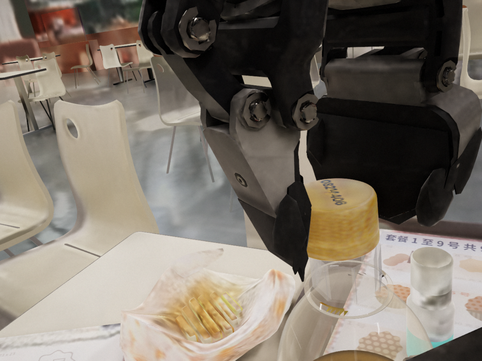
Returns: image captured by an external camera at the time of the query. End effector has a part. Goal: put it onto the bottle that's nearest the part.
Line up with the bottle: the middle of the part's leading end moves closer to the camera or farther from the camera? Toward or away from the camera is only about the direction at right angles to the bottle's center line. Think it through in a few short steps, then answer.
Leading end at (334, 238), bottle at (344, 248)
Gap along the axis ≈ 1.5 mm
Pushed straight on, it lands at (335, 242)
Its miss has a component of 7.0 px farther from the camera
Scale that way ≈ 1.65 px/mm
Offset = 7.0 / 1.65 = 4.2 mm
So: Closer

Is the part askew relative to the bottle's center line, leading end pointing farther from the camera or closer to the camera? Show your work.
If it were straight, the part would be seen about 58° from end-on
It's seen about 60° from end-on
Its top leans 60 - 58 = 2° farther from the camera, so its leading end points closer to the camera
So: Closer
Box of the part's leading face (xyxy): [292, 219, 379, 261]
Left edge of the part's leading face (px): (292, 240)
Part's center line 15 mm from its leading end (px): (331, 198)
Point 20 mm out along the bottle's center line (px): (340, 195)
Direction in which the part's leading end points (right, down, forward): [0.15, 0.93, 0.35]
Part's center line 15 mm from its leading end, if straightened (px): (331, 199)
